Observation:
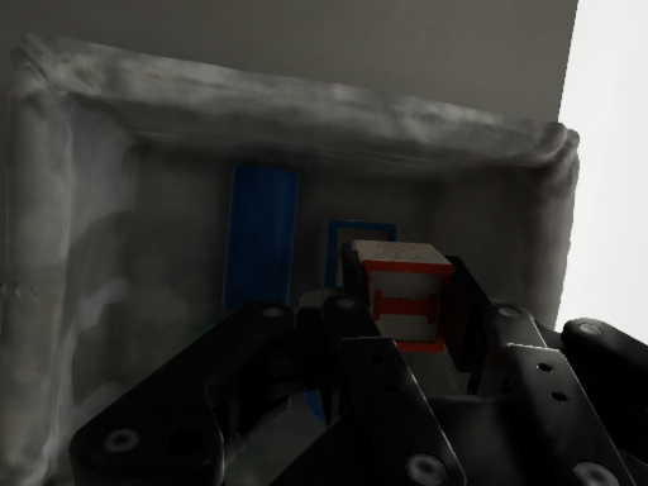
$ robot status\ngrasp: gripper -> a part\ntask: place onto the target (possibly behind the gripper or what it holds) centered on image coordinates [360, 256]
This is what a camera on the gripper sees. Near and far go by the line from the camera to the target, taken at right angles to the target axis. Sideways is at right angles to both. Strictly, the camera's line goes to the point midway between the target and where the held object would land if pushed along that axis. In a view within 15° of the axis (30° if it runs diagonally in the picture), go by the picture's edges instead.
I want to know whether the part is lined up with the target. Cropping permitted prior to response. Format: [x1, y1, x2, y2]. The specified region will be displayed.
[260, 160, 470, 370]
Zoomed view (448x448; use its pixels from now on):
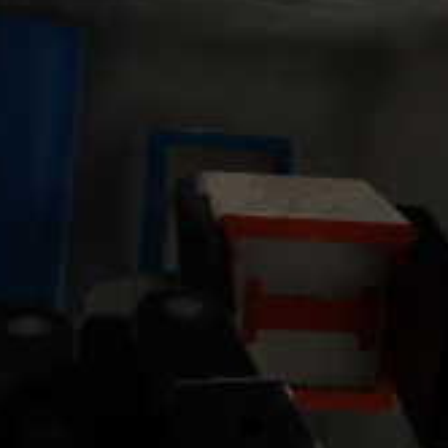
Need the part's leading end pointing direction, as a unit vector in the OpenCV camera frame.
[-0.03, -0.22, 0.97]
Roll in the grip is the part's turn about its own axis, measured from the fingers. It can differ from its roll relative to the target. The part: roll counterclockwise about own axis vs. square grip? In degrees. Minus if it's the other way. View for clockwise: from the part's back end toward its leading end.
0
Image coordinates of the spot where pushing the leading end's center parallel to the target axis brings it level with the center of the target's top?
(235,240)
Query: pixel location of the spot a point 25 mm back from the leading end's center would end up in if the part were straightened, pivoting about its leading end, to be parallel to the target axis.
(323,279)
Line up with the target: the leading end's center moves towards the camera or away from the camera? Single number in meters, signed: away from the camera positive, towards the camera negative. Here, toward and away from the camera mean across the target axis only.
-0.0063
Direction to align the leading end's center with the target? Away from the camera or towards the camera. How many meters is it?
Towards, 0.0063 m
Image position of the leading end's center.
(274,258)
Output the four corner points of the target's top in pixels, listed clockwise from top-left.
(148,126), (294,137), (282,284), (137,276)
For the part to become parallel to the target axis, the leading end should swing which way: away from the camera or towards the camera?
Towards
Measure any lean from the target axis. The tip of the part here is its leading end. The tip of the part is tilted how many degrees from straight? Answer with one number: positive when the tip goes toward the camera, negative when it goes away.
-4°
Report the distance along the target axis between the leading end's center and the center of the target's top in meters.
Hard to tell from nearly end-on: probably 0.0210 to 0.0430 m. A look from the side would settle it.
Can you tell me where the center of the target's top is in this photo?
(216,206)
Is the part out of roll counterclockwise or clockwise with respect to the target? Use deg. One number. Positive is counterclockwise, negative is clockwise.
2
